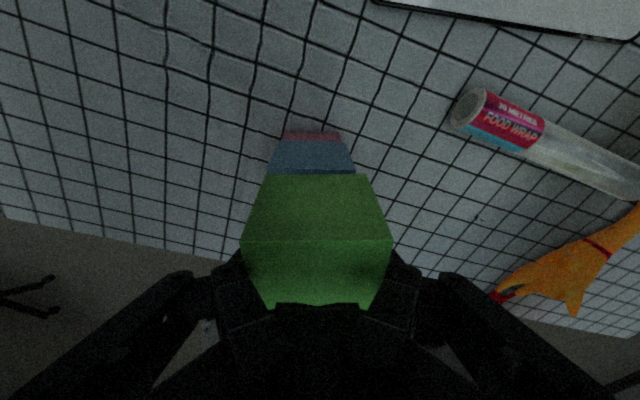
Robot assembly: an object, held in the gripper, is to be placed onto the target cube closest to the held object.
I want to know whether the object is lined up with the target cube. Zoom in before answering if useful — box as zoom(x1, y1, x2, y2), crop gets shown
zoom(160, 80, 410, 330)
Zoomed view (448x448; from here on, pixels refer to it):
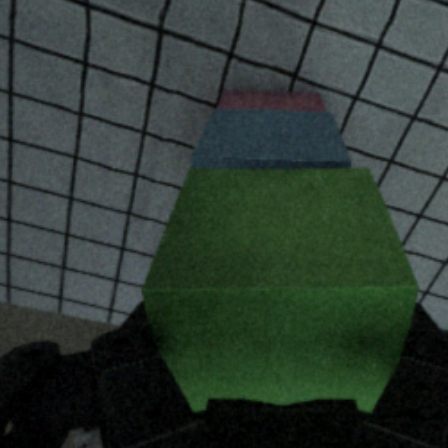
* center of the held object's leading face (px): (279, 237)
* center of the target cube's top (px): (269, 228)
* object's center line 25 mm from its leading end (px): (280, 274)
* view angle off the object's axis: 36 deg
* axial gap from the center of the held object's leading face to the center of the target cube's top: 12.3 mm
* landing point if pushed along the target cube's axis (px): (279, 222)

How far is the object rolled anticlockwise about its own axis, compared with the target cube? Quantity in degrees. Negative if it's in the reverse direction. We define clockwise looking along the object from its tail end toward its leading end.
2

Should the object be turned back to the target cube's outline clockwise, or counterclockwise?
clockwise

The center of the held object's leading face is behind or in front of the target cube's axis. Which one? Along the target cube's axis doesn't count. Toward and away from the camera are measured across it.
in front
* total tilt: 1 deg
